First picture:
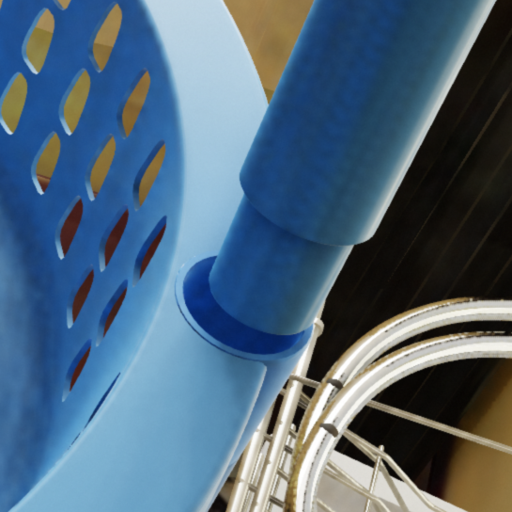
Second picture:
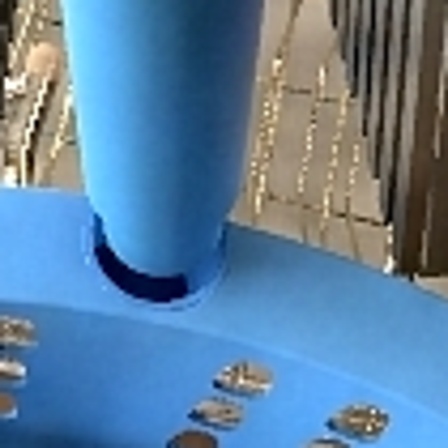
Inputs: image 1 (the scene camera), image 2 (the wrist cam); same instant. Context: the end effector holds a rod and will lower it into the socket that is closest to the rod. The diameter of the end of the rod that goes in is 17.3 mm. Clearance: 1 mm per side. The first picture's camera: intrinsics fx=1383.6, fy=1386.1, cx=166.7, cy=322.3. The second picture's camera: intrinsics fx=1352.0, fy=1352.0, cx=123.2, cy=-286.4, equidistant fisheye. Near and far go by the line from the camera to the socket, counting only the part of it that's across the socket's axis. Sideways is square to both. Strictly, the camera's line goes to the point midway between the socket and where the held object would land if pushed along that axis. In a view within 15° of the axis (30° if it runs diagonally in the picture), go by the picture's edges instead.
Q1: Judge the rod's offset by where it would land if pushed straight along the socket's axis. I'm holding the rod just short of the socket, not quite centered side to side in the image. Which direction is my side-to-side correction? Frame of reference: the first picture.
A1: Leftward.

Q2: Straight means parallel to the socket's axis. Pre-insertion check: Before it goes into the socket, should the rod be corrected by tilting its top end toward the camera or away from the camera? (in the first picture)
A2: Its top end should be tilted 10° toward the camera.
